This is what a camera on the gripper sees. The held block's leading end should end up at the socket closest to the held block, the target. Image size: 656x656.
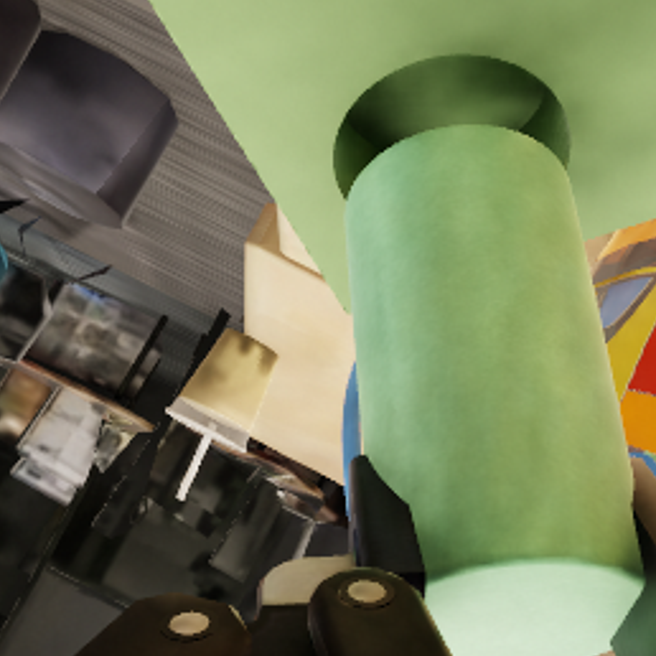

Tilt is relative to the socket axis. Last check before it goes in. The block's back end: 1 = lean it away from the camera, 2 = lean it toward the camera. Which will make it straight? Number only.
2
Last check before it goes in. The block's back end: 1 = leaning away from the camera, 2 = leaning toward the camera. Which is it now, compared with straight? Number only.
1
